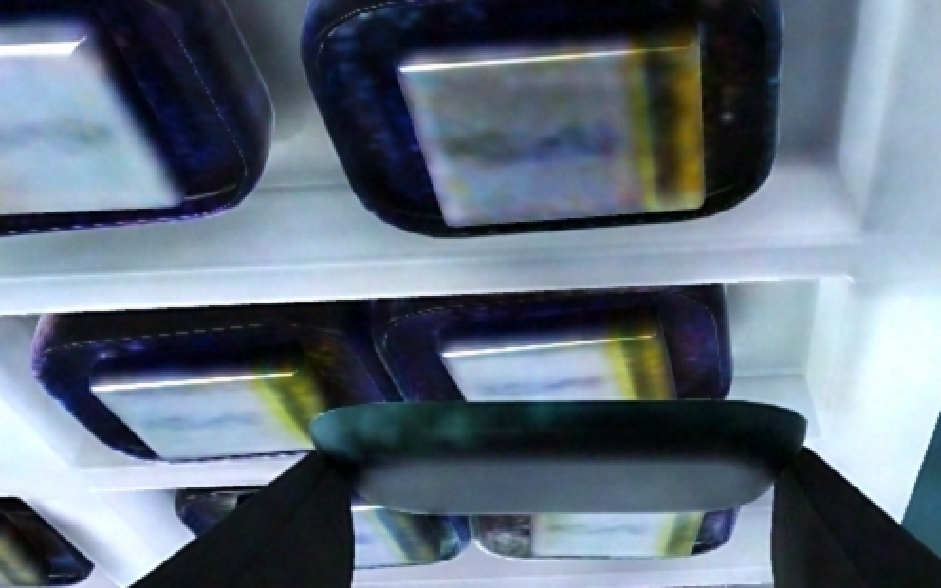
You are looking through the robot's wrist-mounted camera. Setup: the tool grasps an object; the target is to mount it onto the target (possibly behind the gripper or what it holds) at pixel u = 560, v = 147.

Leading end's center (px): (560, 447)
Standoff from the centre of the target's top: 23.3 mm
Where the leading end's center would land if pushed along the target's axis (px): (559, 254)
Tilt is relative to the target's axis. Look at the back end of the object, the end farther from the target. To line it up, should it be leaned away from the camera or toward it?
Toward it
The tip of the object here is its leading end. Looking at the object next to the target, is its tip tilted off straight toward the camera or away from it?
Its tip is tilted off toward the camera.
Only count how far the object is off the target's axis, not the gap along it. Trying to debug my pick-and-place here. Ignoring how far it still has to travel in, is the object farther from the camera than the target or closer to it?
Farther
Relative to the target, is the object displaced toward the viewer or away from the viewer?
Away from the viewer
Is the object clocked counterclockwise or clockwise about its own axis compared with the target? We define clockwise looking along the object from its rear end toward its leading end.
Clockwise
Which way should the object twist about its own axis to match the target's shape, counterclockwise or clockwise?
Counterclockwise
